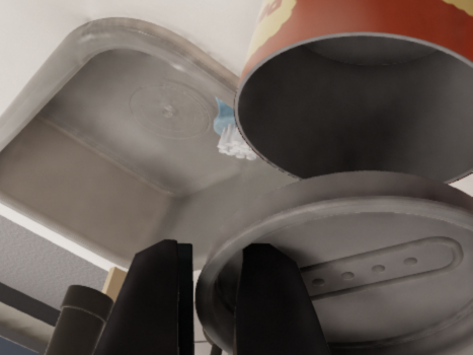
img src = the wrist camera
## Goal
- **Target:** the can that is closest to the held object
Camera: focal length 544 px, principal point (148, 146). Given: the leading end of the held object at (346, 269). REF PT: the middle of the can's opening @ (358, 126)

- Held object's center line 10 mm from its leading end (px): (354, 309)
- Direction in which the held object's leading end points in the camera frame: [0.10, -0.66, 0.75]
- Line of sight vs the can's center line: 51.8°

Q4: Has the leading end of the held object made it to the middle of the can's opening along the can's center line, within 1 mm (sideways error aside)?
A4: No
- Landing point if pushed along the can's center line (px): (361, 128)

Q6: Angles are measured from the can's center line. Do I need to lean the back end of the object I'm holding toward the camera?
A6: No.

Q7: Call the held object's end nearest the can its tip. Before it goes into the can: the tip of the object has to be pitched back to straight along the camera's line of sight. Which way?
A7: Toward the lens

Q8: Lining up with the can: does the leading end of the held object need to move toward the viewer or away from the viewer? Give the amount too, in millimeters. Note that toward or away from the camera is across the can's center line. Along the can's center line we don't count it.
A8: Toward, 1 mm

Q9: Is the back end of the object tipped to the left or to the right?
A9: right

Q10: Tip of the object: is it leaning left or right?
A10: Left.
